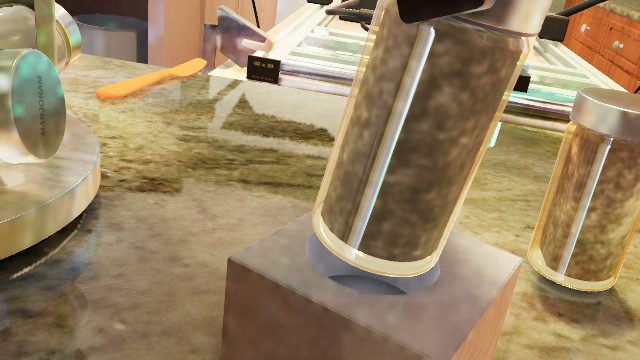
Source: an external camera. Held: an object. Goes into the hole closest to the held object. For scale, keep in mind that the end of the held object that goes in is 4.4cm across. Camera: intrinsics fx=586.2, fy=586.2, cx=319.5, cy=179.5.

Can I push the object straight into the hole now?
Not yet. Swing the object's upper end 8.5° to the left, pivoting on its bottom. Shift the object 0.09 cm to the right and 0.19 cm further from the camera. Then push it straight in.
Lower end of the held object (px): (373, 239)
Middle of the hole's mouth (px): (372, 255)
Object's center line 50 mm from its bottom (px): (424, 102)
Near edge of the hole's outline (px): (365, 292)
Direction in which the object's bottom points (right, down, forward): [-0.26, 0.86, 0.44]
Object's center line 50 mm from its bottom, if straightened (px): (400, 95)
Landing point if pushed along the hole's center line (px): (369, 257)
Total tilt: 8.7°
